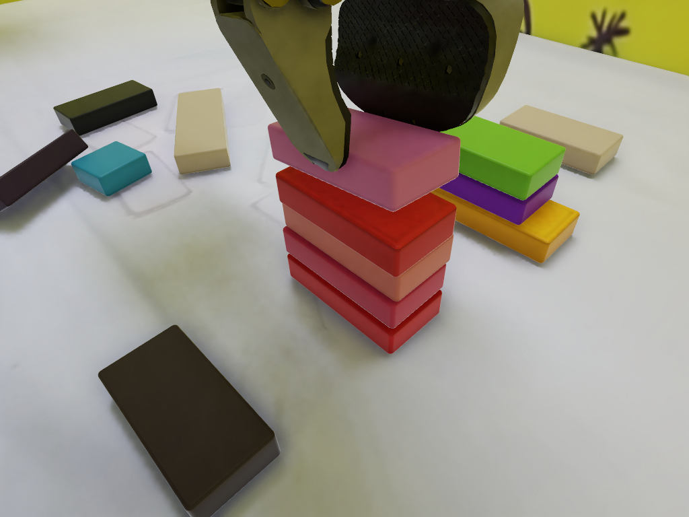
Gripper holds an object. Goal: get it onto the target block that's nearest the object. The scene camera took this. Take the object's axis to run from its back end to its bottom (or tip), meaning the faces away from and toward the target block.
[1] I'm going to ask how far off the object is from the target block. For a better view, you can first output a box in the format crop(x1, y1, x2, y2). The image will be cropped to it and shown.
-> crop(170, 50, 500, 380)
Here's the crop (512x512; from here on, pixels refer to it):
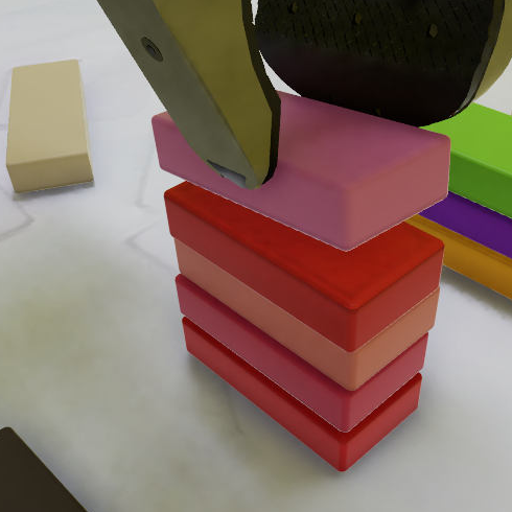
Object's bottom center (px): (292, 183)
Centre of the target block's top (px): (295, 214)
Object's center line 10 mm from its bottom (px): (289, 137)
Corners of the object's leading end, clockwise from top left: (157, 170), (254, 132), (450, 198), (346, 255)
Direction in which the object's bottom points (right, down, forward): [0.09, 0.81, 0.58]
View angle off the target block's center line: 56 degrees
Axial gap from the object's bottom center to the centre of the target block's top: 7.7 mm
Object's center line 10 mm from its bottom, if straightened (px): (291, 140)

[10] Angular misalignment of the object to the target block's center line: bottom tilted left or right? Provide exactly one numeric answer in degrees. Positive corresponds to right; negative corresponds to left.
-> 3

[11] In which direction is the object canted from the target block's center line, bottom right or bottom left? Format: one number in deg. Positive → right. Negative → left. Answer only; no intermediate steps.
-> 3

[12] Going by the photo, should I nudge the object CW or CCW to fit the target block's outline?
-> Nudge it 2° CCW.

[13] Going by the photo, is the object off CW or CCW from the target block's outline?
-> It's off 2° CW.

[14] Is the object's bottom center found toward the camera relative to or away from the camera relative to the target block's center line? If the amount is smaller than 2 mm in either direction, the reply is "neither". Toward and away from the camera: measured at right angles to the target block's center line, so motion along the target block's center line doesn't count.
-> neither

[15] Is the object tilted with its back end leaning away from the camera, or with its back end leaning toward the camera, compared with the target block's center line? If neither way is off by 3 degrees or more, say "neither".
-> Away

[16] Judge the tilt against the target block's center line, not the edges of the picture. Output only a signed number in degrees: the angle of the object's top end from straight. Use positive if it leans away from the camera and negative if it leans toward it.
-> 8
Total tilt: 8 degrees
